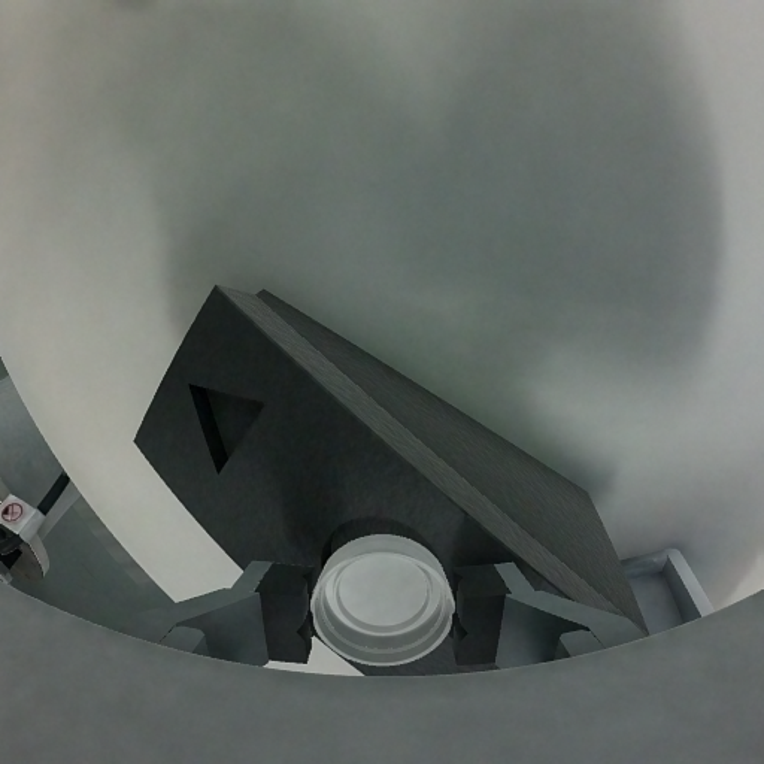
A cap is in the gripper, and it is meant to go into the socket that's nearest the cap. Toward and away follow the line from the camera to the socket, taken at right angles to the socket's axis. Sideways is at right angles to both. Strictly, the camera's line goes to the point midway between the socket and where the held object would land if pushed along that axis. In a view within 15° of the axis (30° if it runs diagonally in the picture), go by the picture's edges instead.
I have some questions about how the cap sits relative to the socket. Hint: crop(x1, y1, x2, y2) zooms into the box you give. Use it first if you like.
crop(270, 430, 500, 660)
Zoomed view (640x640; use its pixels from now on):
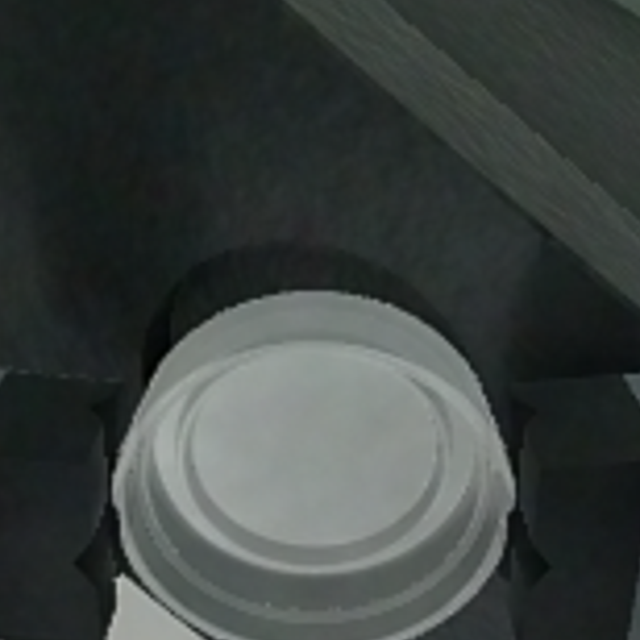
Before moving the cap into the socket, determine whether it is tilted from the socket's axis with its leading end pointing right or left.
Left
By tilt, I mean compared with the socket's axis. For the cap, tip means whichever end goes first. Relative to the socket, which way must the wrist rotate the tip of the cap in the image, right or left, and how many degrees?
Right, 12 degrees
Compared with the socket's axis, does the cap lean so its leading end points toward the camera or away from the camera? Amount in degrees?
9 degrees away
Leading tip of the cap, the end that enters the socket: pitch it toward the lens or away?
Toward the lens
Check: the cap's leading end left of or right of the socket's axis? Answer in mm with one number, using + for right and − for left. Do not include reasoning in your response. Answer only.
2.7
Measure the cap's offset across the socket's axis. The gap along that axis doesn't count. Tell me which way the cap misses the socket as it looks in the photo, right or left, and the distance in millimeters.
Right, 2.7 millimeters
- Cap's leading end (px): (314, 444)
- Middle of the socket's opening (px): (304, 399)
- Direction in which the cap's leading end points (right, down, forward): [0.01, 0.00, 1.00]
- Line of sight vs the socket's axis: 35 degrees
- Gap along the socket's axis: 4.3 mm
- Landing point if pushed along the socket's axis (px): (326, 419)
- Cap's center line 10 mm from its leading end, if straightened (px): (282, 505)
